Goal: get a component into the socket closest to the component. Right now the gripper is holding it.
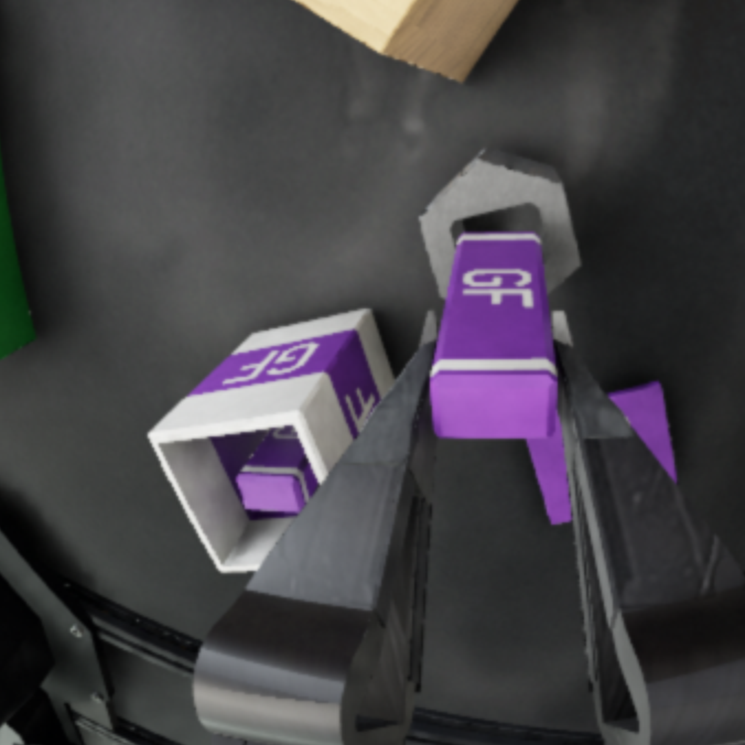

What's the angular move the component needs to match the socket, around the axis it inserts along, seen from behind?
13 degrees counterclockwise
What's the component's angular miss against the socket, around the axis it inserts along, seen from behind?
13 degrees clockwise
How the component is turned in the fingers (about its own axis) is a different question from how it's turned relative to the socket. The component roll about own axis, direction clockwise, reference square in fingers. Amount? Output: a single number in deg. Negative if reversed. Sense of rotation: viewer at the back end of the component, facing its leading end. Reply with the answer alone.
1
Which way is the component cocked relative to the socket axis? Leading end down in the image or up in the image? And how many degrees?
Up, 9°
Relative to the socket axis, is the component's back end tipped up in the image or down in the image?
Down
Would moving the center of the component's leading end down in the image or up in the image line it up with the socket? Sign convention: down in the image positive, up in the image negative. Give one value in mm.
-0.3
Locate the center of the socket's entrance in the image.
[500, 242]
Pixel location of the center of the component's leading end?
[499, 254]
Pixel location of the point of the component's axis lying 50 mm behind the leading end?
[495, 365]
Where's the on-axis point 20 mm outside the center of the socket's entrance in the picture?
[498, 261]
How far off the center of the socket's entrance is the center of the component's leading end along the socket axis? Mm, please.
Unclear from nearly end-on: about 4 to 22 mm. A side view would help.
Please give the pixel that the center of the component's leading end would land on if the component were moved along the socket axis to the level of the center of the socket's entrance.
[500, 243]
